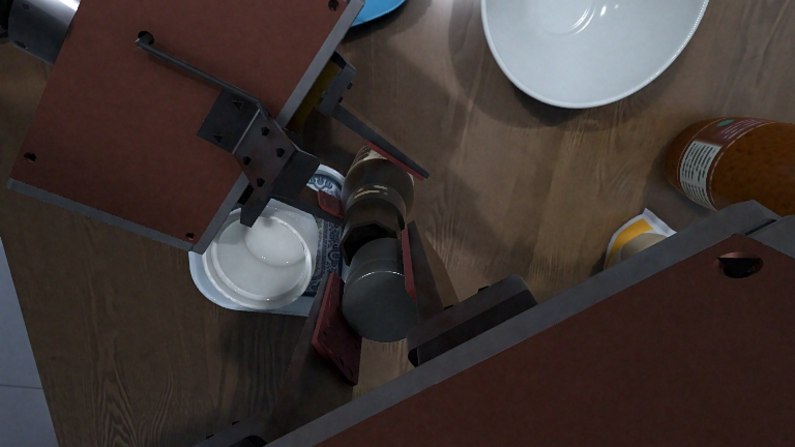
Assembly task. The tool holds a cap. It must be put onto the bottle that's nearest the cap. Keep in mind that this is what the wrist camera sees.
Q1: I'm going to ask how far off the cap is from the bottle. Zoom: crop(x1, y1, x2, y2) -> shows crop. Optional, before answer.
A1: crop(290, 170, 460, 340)
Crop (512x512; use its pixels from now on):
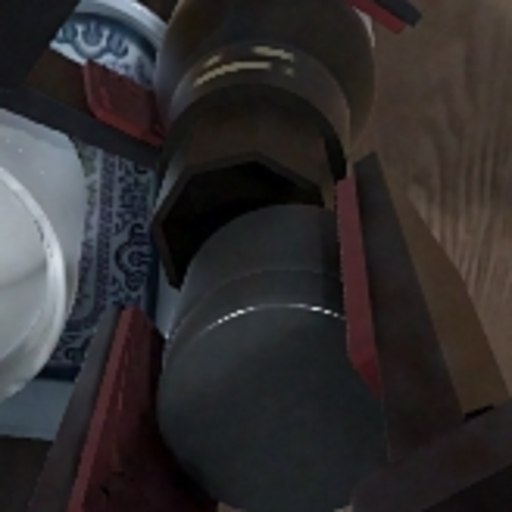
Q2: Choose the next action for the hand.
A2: Swing the cap's tail end 2 deg farther from the camera, pivoting on its leading end. Shift the cap 8 mm left and 8 mm closer to the camera. Then push it straight on.
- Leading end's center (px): [295, 310]
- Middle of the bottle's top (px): [243, 237]
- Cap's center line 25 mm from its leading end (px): [287, 407]
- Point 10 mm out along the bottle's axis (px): [238, 270]
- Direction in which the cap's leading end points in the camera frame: [0.01, -0.33, 0.94]
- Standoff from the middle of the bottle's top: 6 mm
